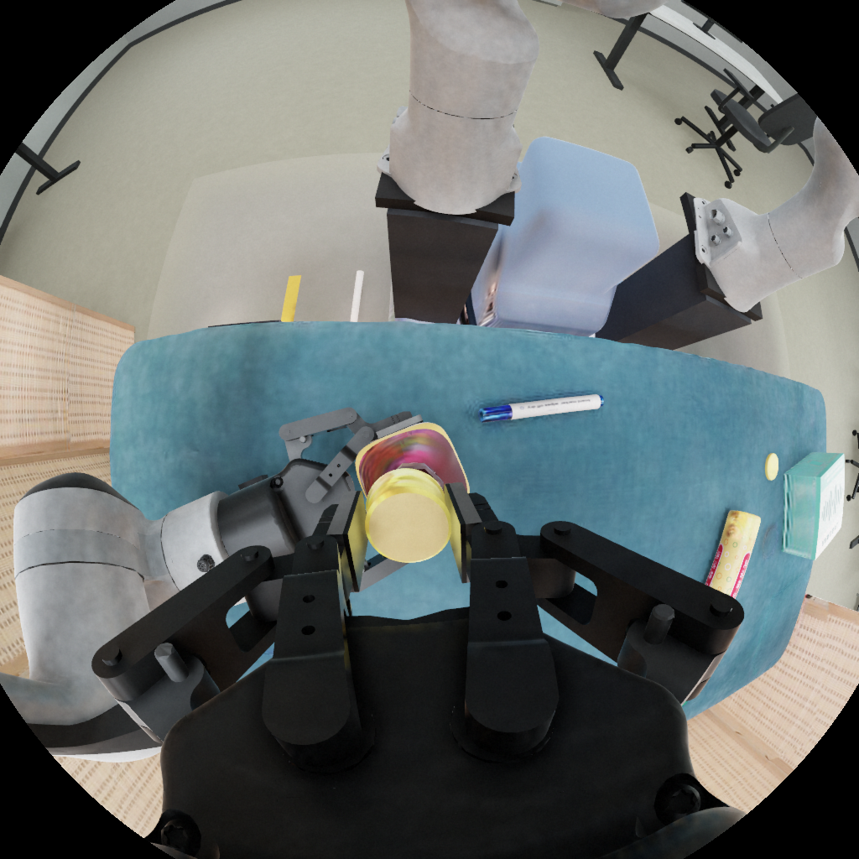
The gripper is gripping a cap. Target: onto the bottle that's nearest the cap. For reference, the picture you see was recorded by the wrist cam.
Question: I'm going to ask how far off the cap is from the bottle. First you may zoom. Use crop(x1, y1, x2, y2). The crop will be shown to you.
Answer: crop(350, 440, 480, 570)
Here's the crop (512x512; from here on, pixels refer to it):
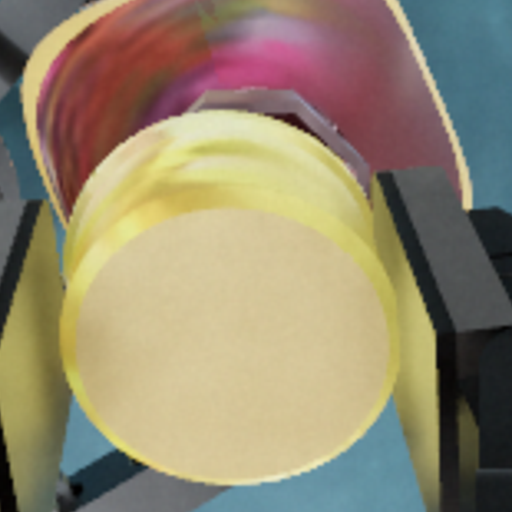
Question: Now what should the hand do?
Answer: Tilt the cap's rear end 10.8° toward the top of the picture, pivoting on its leading end. Shift the cap 3.5 mm right and 3.2 mm toward the top of the picture. Then push it straight on.
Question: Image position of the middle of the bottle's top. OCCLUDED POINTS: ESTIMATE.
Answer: [253, 216]
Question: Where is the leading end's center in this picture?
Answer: [221, 257]
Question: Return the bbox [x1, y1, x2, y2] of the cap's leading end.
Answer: [66, 109, 377, 393]
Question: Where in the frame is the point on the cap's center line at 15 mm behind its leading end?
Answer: [224, 316]
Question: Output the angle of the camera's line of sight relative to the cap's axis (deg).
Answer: 21.9
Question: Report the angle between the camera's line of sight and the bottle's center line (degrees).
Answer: 9.5
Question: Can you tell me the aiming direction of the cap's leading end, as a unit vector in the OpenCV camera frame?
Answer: [-0.08, -0.16, 0.98]
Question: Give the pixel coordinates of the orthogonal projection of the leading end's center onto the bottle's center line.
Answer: [255, 228]
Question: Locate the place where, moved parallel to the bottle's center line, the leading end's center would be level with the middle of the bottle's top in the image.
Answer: [221, 244]
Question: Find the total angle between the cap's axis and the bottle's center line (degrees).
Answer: 10.8
